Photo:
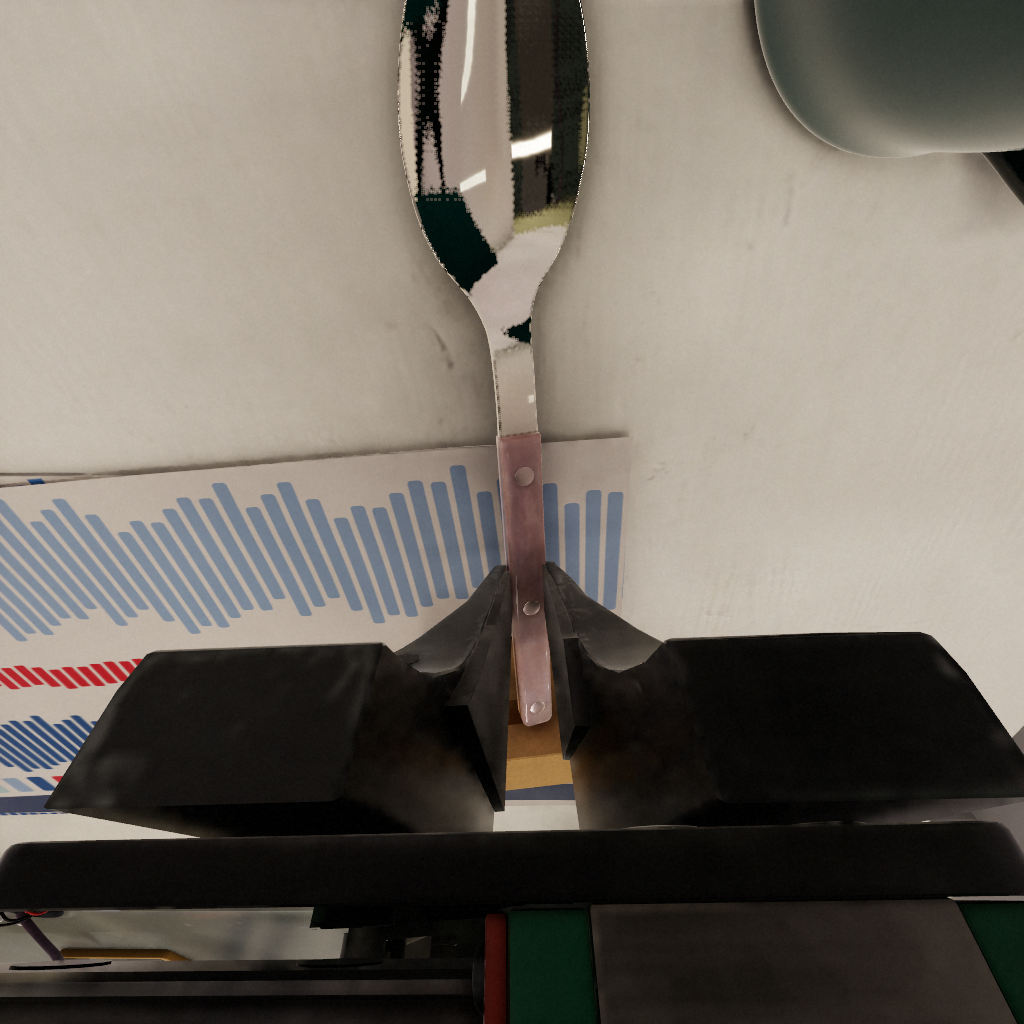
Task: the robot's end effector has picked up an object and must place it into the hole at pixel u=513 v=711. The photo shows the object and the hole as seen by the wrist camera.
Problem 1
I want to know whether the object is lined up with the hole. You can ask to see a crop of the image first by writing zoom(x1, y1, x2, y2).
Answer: zoom(450, 610, 620, 780)
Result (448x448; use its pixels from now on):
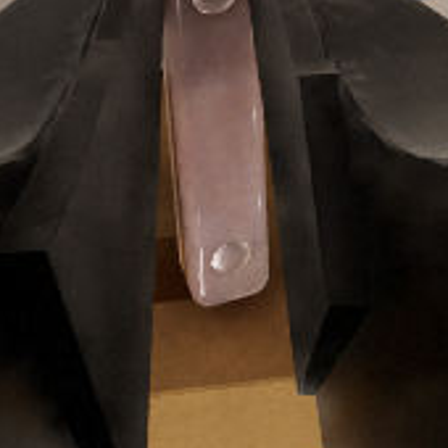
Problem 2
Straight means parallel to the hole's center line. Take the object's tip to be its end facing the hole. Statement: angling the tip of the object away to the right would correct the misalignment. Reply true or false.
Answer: true
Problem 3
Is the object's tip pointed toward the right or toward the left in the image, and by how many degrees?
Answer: Toward the left, 2°
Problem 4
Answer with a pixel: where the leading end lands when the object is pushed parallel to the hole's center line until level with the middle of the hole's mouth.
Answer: (225, 289)
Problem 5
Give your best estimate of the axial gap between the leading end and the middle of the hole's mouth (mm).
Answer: 0.3 mm
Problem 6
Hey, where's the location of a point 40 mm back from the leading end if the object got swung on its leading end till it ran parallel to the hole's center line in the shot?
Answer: (205, 113)
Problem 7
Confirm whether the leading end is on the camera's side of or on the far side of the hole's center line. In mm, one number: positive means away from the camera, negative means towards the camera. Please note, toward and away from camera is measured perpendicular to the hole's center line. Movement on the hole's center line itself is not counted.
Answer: -4.6
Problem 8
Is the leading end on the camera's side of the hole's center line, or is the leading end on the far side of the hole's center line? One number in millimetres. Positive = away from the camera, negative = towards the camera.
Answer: -4.6
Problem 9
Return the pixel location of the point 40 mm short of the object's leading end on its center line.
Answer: (212, 78)
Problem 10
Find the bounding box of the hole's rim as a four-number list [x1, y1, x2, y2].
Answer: [120, 231, 217, 307]
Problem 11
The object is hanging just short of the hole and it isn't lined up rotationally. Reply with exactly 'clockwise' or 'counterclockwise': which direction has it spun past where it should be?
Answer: counterclockwise
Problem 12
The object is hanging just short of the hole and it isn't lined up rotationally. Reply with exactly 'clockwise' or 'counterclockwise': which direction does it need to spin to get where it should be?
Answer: clockwise
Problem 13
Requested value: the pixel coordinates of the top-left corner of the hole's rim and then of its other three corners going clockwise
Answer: (120, 242), (210, 231), (217, 296), (122, 307)
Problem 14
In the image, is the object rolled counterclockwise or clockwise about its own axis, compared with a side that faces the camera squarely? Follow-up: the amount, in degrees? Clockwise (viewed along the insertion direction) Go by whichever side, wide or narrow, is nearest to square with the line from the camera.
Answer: counterclockwise, 15 degrees
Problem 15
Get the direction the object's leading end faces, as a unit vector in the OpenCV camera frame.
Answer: [0.07, 0.90, 0.43]
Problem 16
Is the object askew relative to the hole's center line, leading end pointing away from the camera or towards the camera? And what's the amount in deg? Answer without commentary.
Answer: towards, 8 degrees
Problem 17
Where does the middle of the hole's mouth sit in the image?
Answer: (167, 268)
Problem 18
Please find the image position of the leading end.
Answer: (225, 288)
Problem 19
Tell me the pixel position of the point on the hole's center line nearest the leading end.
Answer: (167, 267)
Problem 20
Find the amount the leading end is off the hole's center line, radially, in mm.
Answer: 9.4 mm
